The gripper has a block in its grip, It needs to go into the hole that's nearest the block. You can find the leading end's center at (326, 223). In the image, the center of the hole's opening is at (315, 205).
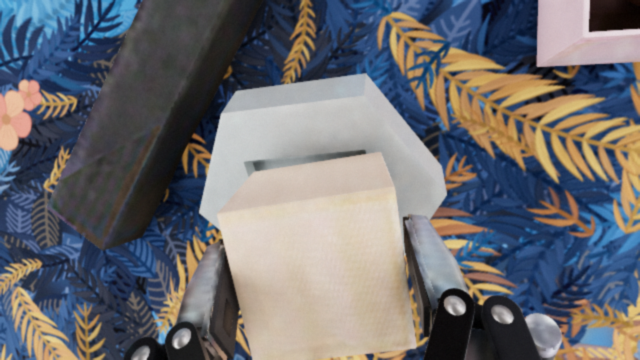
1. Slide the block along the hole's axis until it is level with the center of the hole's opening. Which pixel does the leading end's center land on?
(331, 196)
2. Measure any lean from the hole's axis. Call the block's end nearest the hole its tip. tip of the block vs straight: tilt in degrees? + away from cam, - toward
+22°
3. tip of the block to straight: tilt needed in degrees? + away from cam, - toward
-22°
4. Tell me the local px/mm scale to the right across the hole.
1.9
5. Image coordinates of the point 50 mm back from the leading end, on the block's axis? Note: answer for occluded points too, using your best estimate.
(320, 272)
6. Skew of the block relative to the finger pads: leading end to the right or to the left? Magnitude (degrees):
0 degrees
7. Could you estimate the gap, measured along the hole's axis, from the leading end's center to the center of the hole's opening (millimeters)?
20 mm
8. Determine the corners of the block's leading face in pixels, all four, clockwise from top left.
(252, 171), (380, 151), (398, 272), (278, 287)
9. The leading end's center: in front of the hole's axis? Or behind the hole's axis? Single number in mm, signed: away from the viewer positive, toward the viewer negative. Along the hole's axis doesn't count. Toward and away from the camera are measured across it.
-8
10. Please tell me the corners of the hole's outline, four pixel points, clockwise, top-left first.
(243, 161), (365, 149), (380, 244), (274, 250)
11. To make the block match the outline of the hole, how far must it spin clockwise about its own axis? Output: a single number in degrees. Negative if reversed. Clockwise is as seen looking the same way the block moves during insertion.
+1
